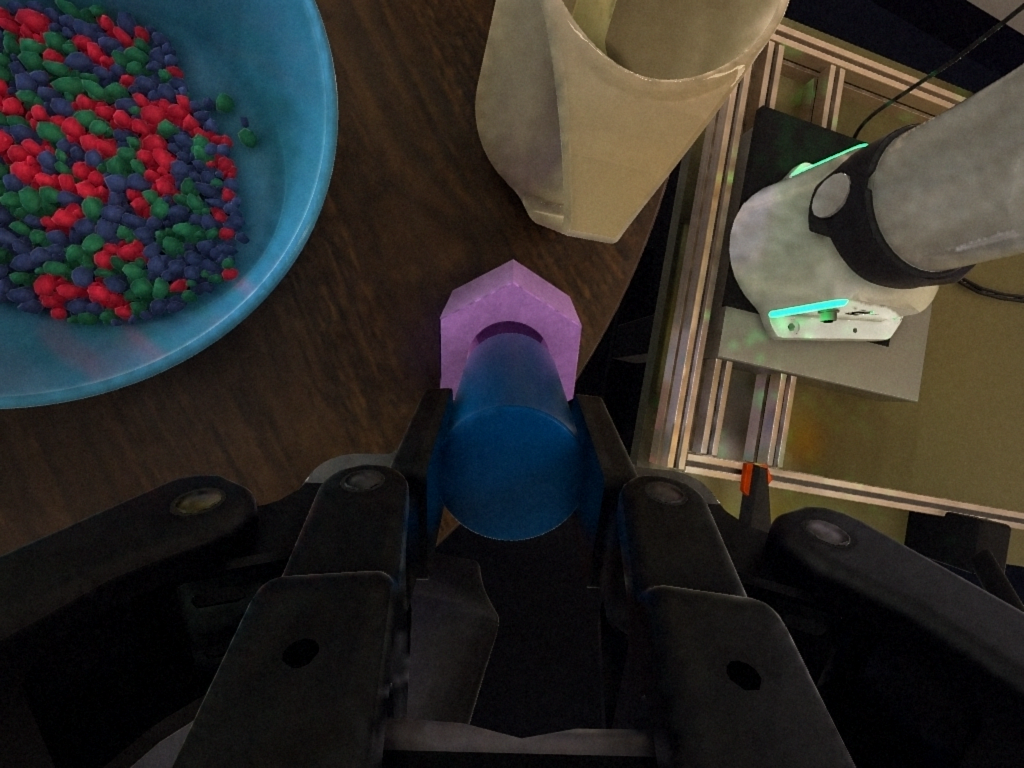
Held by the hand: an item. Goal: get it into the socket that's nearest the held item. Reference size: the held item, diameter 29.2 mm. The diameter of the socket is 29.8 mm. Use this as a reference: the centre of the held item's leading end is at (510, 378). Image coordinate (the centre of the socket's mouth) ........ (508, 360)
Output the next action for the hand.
Swing the item's back end 6.2° away from the camera, pivoting on its leading end. Shift the item 1 mm left and 4 mm away from the camera. Then push it straight in.
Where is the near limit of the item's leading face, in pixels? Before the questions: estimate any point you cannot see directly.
(511, 332)
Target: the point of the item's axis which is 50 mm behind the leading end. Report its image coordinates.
(511, 454)
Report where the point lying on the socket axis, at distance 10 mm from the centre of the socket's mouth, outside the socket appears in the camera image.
(508, 372)
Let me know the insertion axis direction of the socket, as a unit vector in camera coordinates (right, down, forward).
[0.00, -0.43, 0.90]
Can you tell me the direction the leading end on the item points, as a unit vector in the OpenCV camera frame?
[-0.01, -0.33, 0.94]
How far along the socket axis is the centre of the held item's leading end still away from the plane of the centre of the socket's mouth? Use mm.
23 mm
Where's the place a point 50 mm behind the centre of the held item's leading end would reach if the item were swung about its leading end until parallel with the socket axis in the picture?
(508, 475)
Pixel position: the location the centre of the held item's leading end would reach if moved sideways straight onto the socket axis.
(508, 389)
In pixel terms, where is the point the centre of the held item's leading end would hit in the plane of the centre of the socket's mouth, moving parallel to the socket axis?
(510, 350)
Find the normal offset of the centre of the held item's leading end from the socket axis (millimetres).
4 mm
